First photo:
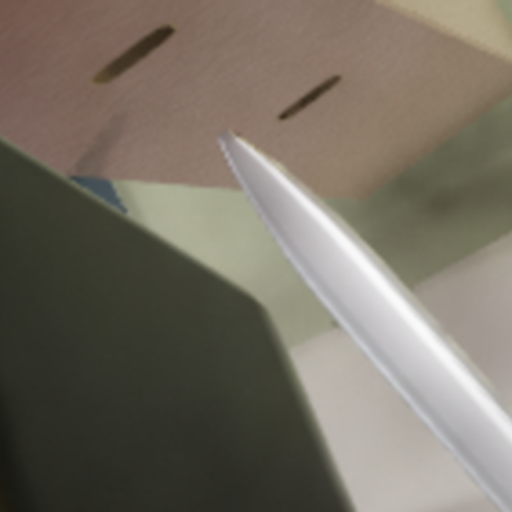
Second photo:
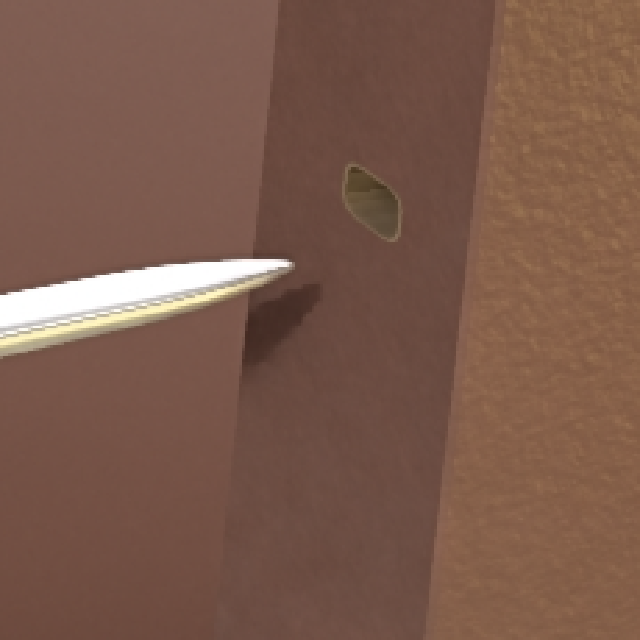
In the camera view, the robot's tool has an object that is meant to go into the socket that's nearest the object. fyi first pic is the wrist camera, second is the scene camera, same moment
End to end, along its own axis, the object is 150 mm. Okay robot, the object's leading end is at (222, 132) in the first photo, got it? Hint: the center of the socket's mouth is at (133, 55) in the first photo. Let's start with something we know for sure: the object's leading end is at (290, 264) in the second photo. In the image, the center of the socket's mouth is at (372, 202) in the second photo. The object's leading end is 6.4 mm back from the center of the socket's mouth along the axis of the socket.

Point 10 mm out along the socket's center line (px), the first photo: (224, 187)
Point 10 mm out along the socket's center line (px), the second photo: (236, 220)
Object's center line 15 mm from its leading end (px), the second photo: (100, 304)
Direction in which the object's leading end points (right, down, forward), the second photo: [0.79, -0.16, 0.59]
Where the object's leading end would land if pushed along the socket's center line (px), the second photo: (377, 252)
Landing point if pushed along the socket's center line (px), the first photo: (165, 48)
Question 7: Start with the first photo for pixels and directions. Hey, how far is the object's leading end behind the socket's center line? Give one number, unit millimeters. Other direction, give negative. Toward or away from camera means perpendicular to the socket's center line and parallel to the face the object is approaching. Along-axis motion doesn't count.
+2.5
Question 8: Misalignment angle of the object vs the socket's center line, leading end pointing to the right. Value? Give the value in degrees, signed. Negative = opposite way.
-7
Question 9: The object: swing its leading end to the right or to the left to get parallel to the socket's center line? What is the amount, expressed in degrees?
Right, 7°
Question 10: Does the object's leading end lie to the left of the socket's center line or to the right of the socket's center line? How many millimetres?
Right, 2.0 mm
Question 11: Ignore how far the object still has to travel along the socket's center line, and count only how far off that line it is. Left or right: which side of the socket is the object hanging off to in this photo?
right
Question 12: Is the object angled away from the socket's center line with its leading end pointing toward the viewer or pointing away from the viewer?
Away
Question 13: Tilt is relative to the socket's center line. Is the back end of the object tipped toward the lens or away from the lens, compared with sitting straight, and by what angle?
Toward the lens, 2°
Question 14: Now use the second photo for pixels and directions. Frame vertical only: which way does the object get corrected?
Toward the top
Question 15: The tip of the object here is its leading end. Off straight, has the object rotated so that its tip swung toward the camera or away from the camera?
Away from the camera
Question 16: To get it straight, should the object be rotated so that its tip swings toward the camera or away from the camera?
Toward the camera
